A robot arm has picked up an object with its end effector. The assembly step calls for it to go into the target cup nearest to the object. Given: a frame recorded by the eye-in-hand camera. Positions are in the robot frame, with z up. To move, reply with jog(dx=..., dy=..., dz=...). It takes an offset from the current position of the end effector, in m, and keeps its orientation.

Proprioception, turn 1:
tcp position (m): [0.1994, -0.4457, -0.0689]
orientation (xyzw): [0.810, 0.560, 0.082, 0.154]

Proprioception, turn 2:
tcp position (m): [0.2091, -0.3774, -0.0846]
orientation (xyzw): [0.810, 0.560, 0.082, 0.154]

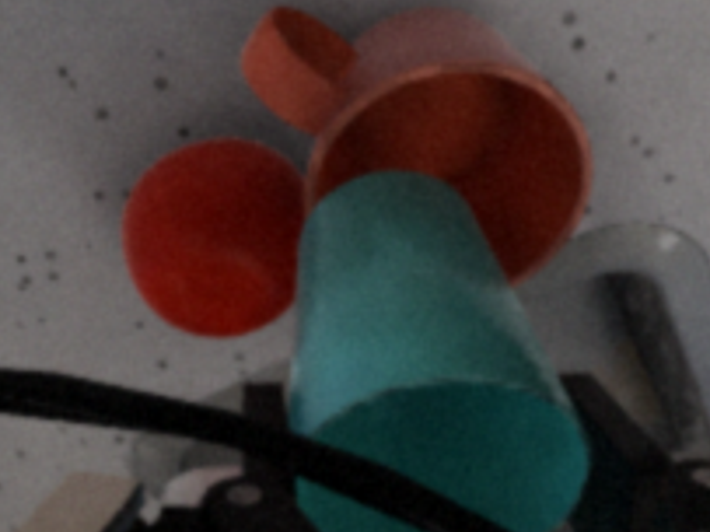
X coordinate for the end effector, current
0.2091 m
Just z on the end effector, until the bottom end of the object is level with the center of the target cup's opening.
jog(dx=0.0000, dy=0.0000, dz=-0.0030)
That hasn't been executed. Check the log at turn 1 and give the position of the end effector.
[0.1994, -0.4457, -0.0689]
